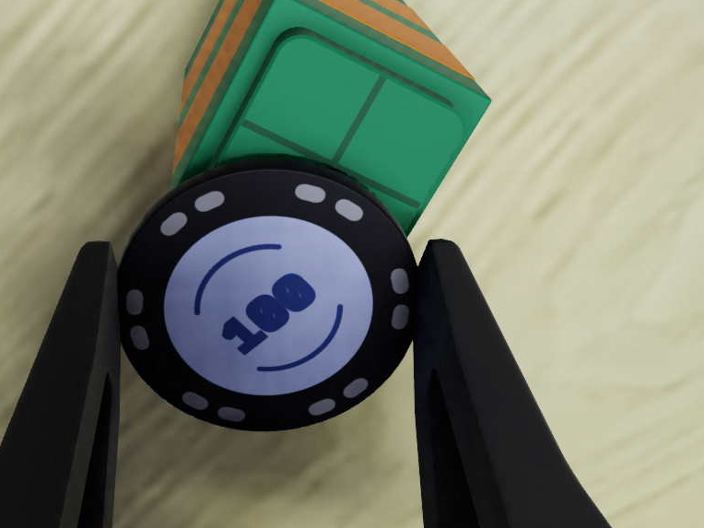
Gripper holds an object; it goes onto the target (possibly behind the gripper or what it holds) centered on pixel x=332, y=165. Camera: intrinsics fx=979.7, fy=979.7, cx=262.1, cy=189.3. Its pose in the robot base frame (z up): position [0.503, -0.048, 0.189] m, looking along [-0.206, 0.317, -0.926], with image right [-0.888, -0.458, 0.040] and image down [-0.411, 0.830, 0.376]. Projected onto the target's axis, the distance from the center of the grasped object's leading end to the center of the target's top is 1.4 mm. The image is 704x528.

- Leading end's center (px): [267, 296]
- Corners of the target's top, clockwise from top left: [289, 25], [476, 120], [371, 289], [192, 208]
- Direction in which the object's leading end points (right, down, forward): [-0.04, -0.42, 0.91]
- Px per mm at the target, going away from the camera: 7.3
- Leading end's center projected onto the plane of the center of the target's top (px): [266, 291]
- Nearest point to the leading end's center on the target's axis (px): [333, 168]
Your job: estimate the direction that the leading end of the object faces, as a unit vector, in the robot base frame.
[0.02, -0.04, -1.00]
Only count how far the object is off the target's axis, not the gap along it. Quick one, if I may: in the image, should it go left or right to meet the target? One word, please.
right
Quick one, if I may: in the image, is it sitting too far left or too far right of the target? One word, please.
left
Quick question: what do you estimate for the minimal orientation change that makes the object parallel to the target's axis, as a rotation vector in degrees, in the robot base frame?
[2, 1, 0]
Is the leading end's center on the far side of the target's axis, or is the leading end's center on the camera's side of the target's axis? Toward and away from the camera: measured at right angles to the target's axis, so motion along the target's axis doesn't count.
Far side
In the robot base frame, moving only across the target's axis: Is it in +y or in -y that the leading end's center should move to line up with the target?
-y
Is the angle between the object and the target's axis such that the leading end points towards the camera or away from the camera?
Towards
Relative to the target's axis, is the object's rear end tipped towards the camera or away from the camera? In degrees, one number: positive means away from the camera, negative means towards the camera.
3
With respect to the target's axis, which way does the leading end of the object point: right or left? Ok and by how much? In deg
Right, 1 deg
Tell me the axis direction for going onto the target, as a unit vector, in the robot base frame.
[0.00, 0.00, -1.00]
